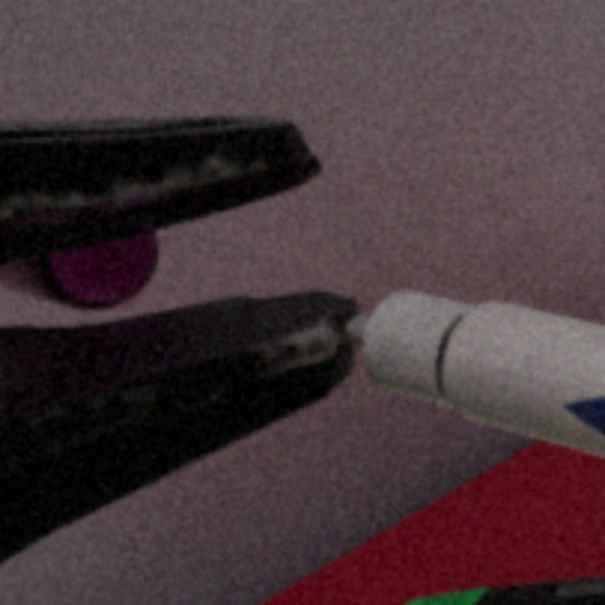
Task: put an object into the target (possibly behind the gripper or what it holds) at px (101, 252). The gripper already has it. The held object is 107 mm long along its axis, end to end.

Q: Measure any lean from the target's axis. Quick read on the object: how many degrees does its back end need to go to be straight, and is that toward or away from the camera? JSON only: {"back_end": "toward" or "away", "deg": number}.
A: {"back_end": "toward", "deg": 13}

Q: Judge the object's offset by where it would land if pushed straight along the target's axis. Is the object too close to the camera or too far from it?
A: Too far

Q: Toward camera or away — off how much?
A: 8 mm away from the camera.

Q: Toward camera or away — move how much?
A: 8 mm toward the camera.

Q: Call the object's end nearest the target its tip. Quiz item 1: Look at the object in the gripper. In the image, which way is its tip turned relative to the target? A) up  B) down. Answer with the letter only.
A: A

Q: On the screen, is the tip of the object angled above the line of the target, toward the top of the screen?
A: Yes

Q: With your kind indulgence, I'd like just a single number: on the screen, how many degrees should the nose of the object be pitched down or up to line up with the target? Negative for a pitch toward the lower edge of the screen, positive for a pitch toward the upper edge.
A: -2°

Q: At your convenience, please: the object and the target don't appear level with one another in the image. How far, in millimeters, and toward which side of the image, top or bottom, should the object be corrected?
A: Toward the top, 2 mm

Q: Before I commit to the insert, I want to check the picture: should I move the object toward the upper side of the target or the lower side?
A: Move it toward the upper side in the picture.
